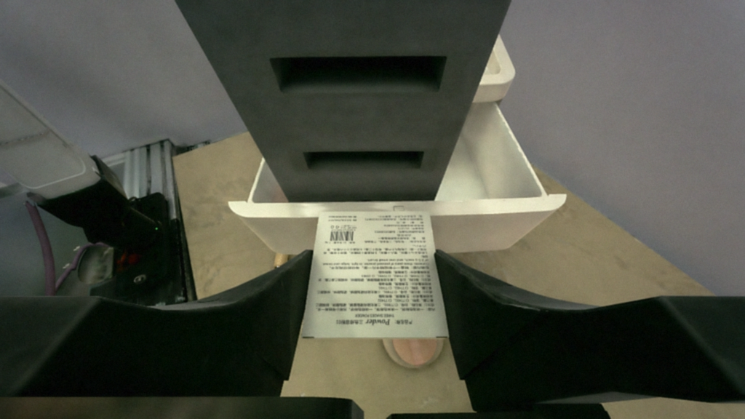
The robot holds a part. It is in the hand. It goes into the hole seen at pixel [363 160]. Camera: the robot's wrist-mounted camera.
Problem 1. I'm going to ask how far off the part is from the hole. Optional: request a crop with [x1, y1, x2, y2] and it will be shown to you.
[260, 90, 560, 390]
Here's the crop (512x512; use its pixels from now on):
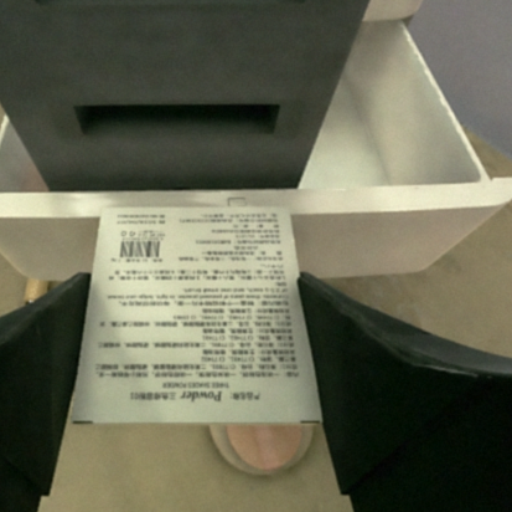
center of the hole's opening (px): [177, 120]
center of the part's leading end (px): [195, 215]
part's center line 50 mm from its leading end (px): [195, 336]
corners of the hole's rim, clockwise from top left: [72, 105], [280, 103], [273, 133], [83, 135]
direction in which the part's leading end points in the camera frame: [0.00, -0.85, 0.53]
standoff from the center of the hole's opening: 24.6 mm
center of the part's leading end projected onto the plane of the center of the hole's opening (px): [195, 170]

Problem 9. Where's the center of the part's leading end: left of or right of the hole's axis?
right

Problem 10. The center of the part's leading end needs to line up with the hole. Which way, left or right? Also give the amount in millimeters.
left, 7.8 mm

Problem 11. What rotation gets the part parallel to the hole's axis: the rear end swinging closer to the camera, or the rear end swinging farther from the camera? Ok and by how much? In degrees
closer, 1.1 deg

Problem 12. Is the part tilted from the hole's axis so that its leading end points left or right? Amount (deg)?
left, 0.1 deg

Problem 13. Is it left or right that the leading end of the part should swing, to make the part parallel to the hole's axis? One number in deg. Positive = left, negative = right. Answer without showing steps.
-0.1

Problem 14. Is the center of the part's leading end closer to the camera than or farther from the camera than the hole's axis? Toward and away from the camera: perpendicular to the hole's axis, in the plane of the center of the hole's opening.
farther

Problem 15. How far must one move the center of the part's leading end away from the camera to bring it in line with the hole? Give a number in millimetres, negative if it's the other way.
-31.4
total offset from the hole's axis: 32.4 mm
